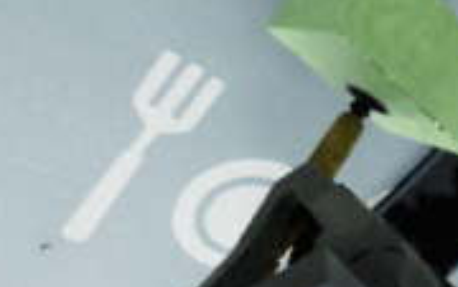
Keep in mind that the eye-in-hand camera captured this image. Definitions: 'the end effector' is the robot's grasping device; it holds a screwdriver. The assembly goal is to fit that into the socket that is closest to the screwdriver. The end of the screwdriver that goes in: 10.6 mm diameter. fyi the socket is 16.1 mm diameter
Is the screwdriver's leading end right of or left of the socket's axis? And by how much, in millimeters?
left, 0.2 mm
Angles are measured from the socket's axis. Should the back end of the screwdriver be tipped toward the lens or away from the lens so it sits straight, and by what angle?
Away from the lens, 21°
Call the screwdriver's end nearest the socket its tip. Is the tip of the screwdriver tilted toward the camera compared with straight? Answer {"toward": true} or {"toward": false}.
{"toward": false}
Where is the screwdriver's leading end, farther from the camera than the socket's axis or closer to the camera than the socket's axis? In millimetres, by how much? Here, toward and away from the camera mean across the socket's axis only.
Can't tell exactly from this view: probably between 1.0 mm farther and 17.0 mm farther. A closer look or another angle would help.
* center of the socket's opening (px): [366, 99]
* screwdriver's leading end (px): [361, 107]
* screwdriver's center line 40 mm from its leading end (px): [303, 195]
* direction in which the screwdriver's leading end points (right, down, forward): [0.49, -0.75, 0.45]
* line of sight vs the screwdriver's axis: 57°
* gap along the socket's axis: 1.2 mm
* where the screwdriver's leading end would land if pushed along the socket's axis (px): [363, 104]
